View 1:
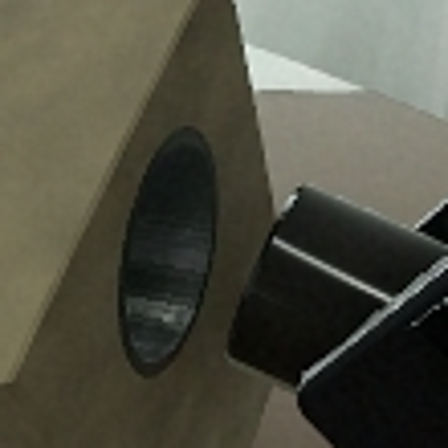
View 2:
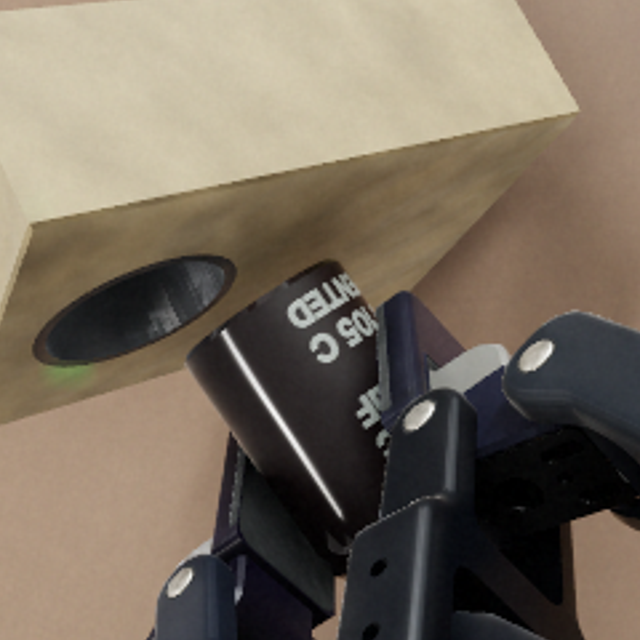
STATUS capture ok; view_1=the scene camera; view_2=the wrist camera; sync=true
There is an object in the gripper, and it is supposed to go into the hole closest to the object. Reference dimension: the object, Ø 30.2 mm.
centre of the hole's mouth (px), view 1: [173, 253]
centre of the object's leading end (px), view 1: [265, 272]
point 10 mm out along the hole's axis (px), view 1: [241, 266]
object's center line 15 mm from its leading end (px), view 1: [355, 312]
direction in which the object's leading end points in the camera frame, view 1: [-0.89, -0.42, 0.19]
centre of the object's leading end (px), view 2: [259, 308]
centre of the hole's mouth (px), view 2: [137, 313]
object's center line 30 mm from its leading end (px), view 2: [363, 460]
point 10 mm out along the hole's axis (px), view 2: [162, 366]
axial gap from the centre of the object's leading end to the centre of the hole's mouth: 0.9 cm
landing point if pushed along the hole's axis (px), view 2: [236, 264]
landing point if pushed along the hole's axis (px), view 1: [212, 262]
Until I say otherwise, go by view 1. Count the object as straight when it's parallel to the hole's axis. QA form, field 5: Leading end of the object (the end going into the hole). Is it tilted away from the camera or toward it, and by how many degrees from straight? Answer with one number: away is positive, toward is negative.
-8°
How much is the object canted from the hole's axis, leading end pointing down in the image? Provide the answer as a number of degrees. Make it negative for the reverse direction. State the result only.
-12
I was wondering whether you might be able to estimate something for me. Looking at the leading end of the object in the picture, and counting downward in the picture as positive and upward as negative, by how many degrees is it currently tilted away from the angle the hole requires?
-12°
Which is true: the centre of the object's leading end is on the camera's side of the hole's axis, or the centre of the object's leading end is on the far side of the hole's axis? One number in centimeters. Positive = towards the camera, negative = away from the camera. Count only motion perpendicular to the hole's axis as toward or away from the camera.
-1.8
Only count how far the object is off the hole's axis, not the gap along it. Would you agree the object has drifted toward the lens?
No
